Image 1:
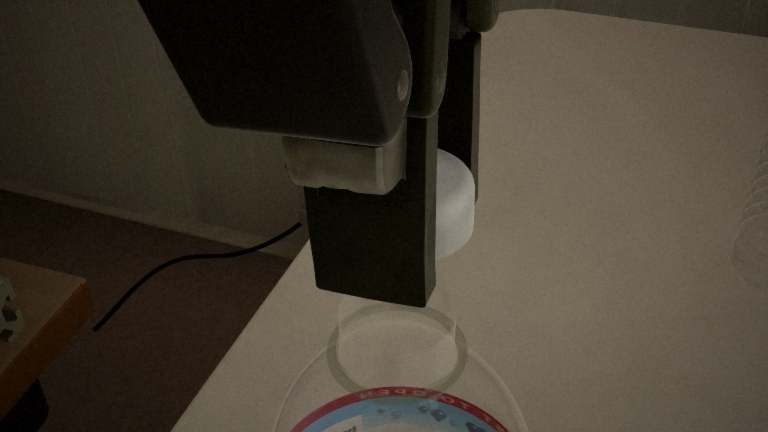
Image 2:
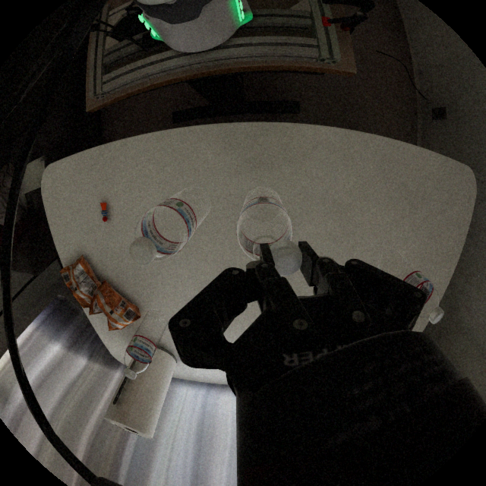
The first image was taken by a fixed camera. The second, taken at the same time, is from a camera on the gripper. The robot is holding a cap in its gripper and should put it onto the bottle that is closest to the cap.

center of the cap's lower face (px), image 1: (400, 224)
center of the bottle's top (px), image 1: (397, 311)
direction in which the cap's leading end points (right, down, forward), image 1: [-0.01, 0.84, 0.54]
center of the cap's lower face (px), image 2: (283, 255)
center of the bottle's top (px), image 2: (266, 254)
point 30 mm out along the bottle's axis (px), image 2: (267, 273)
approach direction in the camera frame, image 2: [0.06, -0.42, 0.90]
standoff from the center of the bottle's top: 9 mm
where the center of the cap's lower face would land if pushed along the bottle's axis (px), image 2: (282, 250)
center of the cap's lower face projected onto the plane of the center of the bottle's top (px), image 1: (400, 261)
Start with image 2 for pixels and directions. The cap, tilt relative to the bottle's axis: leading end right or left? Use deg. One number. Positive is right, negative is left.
-5
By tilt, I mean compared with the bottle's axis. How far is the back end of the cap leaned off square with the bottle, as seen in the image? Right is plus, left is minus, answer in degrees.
5°
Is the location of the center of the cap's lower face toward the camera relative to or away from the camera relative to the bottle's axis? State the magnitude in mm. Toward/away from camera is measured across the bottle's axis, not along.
toward, 2 mm
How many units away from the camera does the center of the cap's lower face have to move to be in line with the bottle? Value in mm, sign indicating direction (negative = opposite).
2
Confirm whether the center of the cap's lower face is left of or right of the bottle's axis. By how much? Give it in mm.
right, 15 mm
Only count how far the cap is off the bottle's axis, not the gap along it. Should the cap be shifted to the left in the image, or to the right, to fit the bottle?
It should be shifted to the left.
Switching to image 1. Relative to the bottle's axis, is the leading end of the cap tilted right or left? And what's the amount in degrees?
left, 1°
